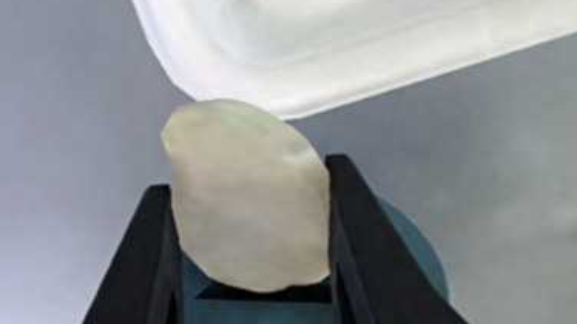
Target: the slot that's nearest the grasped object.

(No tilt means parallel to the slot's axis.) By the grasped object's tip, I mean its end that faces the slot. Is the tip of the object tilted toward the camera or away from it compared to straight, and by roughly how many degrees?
Away from the camera, 9°
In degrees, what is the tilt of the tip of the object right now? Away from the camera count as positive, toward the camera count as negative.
+9°
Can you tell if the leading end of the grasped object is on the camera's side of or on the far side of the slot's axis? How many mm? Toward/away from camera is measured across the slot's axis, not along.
0 mm
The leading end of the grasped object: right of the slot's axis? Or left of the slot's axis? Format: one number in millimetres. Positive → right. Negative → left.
0
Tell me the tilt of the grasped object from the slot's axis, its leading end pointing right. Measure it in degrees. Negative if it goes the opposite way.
4
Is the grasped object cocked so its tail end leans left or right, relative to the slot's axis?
Left
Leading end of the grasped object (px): [273, 287]
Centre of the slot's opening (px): [274, 292]
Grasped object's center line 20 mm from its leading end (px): [254, 223]
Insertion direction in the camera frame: [0.10, 0.70, 0.70]
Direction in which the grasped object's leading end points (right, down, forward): [0.15, 0.58, 0.80]
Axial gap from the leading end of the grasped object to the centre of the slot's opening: 1 mm
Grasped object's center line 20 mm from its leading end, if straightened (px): [261, 205]
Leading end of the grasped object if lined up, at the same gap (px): [273, 287]
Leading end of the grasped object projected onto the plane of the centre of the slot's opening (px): [274, 292]
